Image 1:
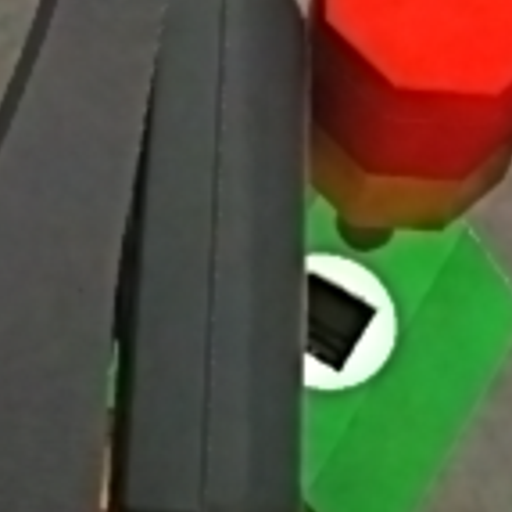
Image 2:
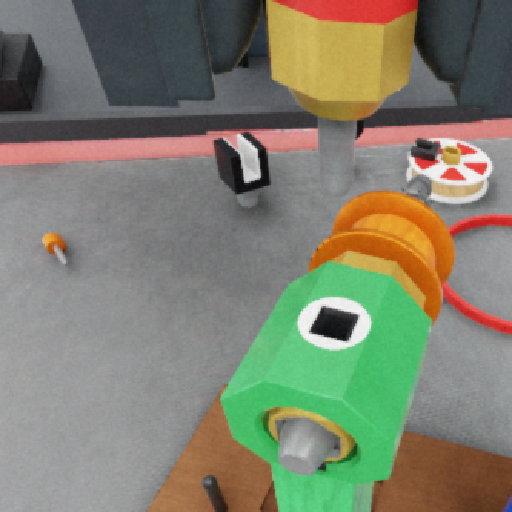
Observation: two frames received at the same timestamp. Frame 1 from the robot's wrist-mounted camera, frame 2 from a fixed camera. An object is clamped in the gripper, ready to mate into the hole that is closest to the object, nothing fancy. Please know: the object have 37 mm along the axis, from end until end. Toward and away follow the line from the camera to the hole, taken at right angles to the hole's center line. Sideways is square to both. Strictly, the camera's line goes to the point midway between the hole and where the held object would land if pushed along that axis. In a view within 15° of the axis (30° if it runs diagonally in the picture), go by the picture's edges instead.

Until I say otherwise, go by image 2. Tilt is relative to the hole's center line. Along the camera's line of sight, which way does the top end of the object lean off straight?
Toward the camera
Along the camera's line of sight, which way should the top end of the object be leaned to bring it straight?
Away from the camera
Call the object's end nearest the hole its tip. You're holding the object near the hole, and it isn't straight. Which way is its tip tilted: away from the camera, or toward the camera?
away
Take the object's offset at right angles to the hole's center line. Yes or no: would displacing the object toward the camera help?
Yes
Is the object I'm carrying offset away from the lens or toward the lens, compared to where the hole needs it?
It's offset away from the lens.
